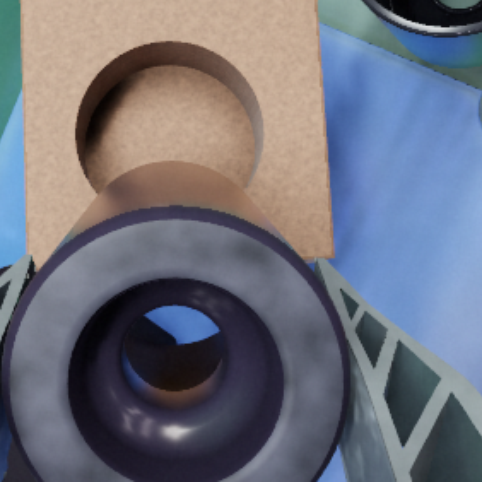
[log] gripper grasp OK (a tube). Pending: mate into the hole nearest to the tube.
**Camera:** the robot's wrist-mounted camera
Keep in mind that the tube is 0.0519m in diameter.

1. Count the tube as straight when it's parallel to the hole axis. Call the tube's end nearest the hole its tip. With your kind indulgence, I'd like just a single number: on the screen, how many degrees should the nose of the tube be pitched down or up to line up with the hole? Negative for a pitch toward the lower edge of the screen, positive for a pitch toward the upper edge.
-12°
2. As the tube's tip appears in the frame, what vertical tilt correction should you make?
Tip tilted down
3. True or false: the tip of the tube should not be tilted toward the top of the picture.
True
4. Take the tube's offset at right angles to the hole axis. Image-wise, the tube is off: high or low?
Low
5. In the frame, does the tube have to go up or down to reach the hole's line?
It has to go up in the frame.
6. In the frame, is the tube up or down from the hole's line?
It's down from the line in the frame.
